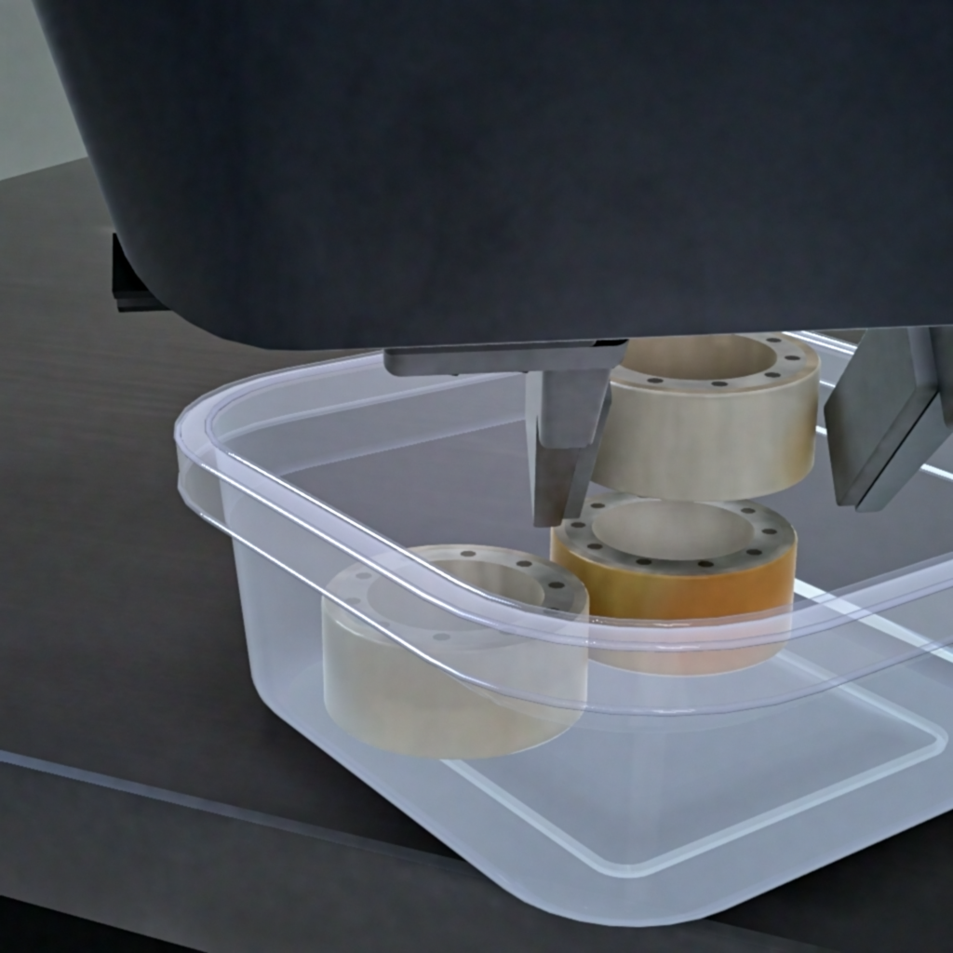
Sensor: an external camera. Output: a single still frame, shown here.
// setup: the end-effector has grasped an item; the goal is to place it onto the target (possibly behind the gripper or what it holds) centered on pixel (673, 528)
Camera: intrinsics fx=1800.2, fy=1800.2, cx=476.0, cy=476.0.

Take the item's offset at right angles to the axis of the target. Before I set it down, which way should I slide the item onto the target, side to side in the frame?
Left
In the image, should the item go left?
Yes
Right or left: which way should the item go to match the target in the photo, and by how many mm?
Left, 2 mm
